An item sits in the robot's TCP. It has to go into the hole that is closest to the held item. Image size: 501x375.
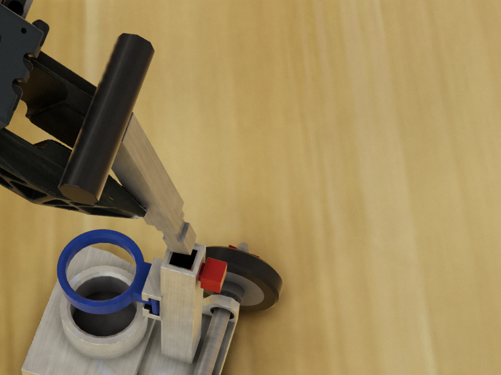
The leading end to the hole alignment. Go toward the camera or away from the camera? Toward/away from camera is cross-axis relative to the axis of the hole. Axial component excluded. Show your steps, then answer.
Leading end at (185, 247), hole at (183, 255)
Gap along the axis ≈ 2.9 mm
Pushed straight in, it lands at (185, 250)
Its miss has a component of 5.5 px away from the camera
Scale that way ≈ 2.19 px/mm
Offset = 5.5 / 2.19 = 2.5 mm
=> Toward
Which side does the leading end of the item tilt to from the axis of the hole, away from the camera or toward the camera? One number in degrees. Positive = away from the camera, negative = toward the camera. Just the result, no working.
1
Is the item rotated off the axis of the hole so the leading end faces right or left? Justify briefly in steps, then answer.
Leading end at (185, 247)
50 mm back along its center line: (151, 189)
If it were straight, that would be at (187, 186)
The difference has a component of 36.5 px left
At about 2.7 px/mm, that's 36.5 / 2.7 = 13.5 mm
Its top leans asin(13.5 / 50) = 16° that way, so its leading end points right
=> Right
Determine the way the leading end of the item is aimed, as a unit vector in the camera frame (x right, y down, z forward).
[0.21, 0.47, 0.86]
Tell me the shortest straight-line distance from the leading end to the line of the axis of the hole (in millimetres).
2.7 mm
